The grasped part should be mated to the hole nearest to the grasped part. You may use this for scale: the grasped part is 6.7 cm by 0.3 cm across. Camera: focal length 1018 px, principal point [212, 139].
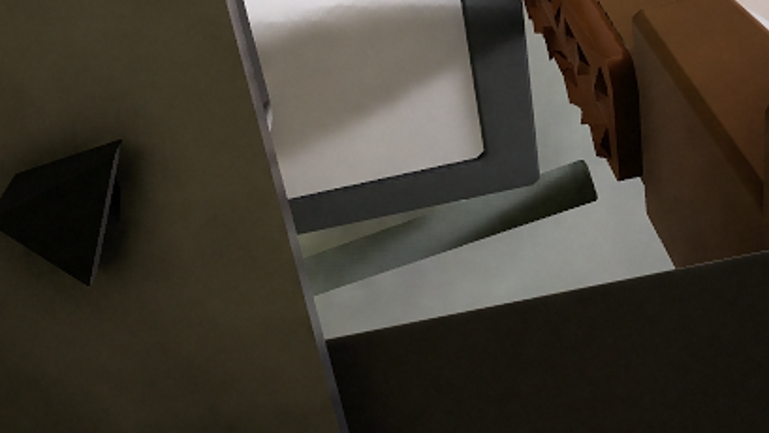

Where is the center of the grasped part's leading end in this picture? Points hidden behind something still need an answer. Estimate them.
[290, 229]
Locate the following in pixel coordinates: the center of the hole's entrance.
[341, 265]
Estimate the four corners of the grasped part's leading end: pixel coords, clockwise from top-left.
[67, 268], [531, 169], [536, 185], [65, 285]
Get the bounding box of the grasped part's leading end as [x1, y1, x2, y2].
[65, 169, 536, 285]
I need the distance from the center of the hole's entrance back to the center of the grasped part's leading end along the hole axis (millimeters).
11.4 mm
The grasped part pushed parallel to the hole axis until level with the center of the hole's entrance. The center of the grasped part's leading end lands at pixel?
[328, 280]
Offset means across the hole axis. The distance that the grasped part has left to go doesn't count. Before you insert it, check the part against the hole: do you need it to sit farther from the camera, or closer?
Farther
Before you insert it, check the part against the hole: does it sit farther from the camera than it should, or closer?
Closer
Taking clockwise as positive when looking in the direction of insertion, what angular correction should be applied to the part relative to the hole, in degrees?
3°
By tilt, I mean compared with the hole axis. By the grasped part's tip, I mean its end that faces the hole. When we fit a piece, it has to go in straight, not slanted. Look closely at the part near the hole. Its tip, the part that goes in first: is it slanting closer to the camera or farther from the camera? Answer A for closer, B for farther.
B
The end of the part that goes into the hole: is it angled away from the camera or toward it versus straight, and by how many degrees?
Away from the camera, 12°
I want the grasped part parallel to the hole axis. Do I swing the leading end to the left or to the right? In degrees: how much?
Right, 10°
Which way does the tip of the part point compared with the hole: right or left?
Left
